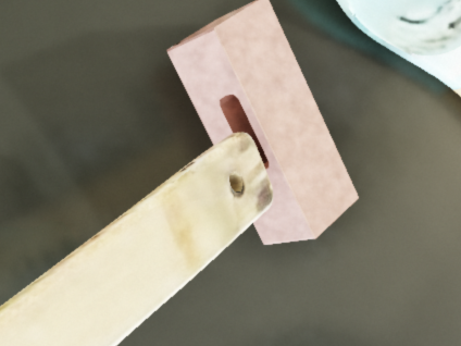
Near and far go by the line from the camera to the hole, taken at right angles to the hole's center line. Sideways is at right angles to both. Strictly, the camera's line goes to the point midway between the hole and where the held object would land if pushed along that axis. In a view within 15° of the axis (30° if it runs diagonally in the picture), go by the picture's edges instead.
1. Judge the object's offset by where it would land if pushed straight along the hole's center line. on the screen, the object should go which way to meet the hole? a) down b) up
b

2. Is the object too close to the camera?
Yes.

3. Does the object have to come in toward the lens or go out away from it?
out

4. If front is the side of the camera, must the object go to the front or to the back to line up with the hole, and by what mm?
To the back, 6.0 mm.

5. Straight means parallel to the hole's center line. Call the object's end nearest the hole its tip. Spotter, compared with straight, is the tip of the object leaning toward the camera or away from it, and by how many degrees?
Away from the camera, 10.2°

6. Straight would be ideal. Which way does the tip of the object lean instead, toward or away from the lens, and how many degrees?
Away from the lens, 10.2°

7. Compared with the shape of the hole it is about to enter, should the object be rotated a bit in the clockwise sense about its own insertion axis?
No

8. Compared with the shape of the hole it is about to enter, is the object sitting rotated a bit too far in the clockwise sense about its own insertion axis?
Yes
